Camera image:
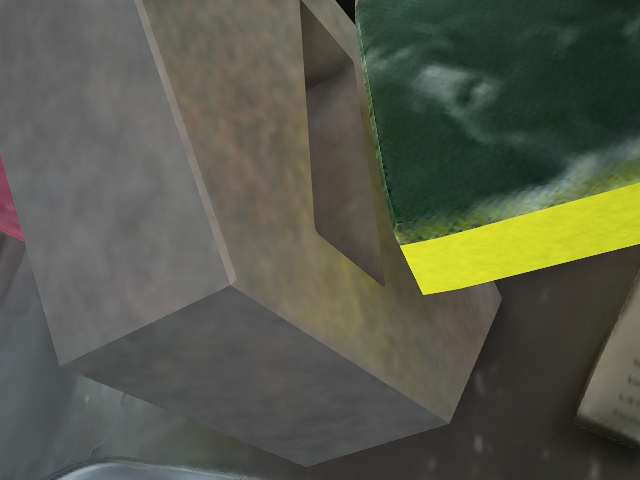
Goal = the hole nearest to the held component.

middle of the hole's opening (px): (338, 129)
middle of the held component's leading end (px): (381, 134)
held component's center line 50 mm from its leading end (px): (613, 60)
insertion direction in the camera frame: [-0.81, 0.39, 0.43]
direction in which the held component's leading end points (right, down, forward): [-0.93, 0.27, 0.25]
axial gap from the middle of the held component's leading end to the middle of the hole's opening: 10 mm
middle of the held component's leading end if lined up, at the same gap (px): (373, 109)
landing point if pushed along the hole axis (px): (345, 153)
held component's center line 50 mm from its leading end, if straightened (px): (603, 15)
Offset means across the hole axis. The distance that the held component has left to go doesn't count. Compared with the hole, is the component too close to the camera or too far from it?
Too close
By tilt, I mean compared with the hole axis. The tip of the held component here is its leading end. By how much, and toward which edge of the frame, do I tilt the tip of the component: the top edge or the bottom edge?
10.6° toward the bottom edge
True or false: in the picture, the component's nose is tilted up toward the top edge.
True
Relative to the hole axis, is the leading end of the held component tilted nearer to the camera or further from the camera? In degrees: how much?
nearer, 9.9°
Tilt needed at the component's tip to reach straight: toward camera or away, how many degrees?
Away, 9.9°
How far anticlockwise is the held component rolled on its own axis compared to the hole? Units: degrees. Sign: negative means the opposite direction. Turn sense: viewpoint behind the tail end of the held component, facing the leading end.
-0.8
